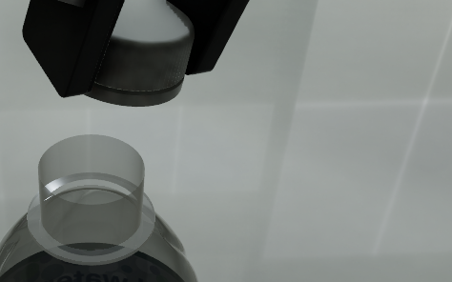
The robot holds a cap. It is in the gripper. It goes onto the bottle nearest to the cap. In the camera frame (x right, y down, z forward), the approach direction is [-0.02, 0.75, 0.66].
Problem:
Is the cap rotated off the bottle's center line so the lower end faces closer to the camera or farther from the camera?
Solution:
Closer
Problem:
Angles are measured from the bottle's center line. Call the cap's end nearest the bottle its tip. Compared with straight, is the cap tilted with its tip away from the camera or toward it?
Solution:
It's tilted with its tip toward the camera.
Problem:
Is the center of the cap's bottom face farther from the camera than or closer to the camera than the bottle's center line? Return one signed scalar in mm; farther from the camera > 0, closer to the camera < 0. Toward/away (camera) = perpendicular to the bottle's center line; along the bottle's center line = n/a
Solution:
10
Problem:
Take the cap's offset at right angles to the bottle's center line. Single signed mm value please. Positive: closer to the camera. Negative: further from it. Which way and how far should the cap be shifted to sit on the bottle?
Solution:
10
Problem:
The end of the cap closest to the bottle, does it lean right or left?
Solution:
It leans left.
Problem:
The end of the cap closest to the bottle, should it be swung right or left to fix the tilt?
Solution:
It should be swung right.
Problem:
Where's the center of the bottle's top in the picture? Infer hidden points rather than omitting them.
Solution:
(91, 213)
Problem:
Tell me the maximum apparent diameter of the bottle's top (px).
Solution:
128 px
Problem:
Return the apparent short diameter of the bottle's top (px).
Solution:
89 px
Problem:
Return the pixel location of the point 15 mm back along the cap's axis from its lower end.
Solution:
(130, 12)
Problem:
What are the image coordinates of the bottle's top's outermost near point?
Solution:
(89, 260)
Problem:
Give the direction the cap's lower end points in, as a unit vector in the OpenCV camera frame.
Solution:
[-0.18, 0.80, 0.57]
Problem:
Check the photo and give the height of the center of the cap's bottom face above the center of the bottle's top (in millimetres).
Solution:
36 mm
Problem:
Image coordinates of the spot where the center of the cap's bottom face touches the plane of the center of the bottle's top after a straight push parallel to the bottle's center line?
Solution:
(113, 186)
